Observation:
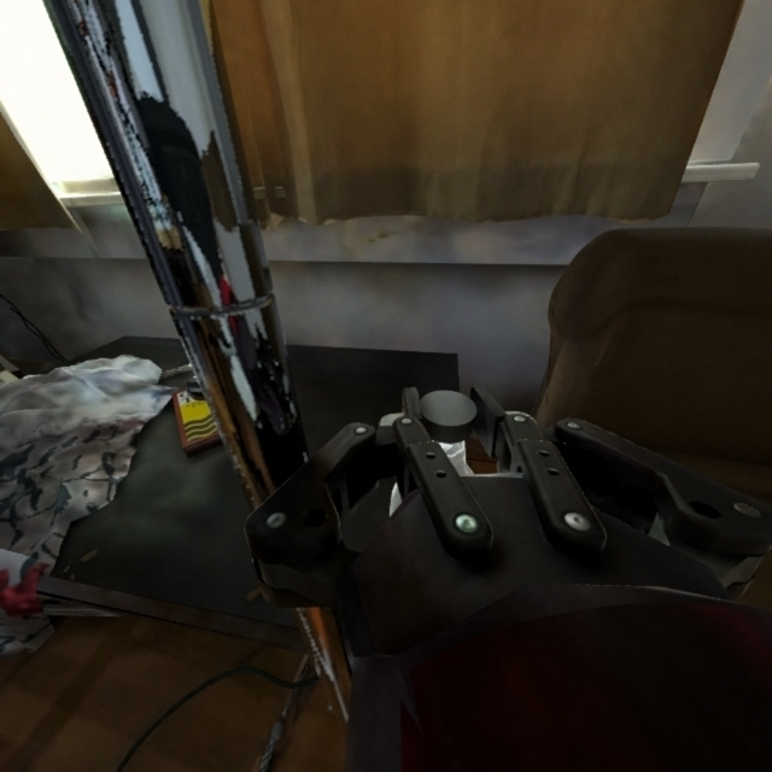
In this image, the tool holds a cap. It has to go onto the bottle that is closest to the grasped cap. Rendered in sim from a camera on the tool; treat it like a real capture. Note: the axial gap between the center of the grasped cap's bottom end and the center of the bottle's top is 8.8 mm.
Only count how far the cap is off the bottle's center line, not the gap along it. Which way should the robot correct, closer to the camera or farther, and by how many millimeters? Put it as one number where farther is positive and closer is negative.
-4.1 mm
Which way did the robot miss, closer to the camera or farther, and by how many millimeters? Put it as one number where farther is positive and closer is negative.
+4.1 mm
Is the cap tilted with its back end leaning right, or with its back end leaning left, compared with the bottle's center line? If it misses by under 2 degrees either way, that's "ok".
ok
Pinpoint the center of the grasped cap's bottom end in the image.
[445, 424]
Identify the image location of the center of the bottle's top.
[443, 441]
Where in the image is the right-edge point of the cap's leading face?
[473, 427]
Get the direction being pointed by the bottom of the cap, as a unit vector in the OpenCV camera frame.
[0.02, 0.82, 0.56]
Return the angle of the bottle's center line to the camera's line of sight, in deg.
48 degrees
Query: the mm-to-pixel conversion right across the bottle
1.9
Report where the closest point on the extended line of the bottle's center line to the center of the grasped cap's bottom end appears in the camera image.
[444, 428]
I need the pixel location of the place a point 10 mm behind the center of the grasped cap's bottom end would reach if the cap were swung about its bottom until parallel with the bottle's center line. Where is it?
[446, 409]
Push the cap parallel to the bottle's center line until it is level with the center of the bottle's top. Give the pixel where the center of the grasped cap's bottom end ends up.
[444, 436]
